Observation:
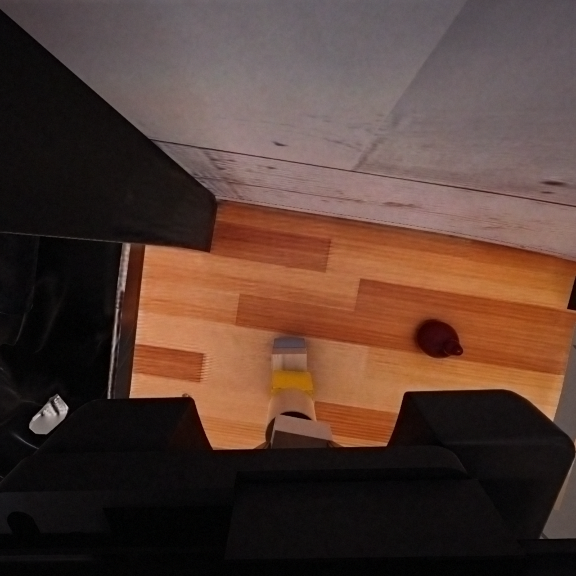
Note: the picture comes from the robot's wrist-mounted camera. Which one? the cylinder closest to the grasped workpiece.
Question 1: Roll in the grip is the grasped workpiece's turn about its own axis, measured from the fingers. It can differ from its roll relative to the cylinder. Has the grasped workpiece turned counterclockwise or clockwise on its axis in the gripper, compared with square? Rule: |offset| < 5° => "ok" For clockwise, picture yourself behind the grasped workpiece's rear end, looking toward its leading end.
clockwise
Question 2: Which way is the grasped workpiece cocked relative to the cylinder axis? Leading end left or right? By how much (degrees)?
0°
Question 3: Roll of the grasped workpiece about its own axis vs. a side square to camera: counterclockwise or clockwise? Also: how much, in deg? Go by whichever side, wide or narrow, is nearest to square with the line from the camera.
clockwise, 13°
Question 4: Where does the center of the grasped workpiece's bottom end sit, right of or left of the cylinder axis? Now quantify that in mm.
right, 3 mm
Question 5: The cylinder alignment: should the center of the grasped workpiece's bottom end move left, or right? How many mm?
left, 3 mm
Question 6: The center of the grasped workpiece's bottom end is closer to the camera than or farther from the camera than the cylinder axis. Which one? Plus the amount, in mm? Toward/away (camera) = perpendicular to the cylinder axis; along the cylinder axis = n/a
farther, 1 mm
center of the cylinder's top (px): (291, 436)
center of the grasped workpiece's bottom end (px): (297, 443)
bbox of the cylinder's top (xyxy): [264, 410, 318, 461]
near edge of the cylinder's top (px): (290, 410)
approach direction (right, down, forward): [0.00, -0.10, 0.99]
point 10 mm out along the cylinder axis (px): (292, 448)
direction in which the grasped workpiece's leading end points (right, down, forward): [0.01, -0.11, 0.99]
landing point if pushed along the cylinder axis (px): (297, 437)
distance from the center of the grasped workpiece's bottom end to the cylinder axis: 3 mm
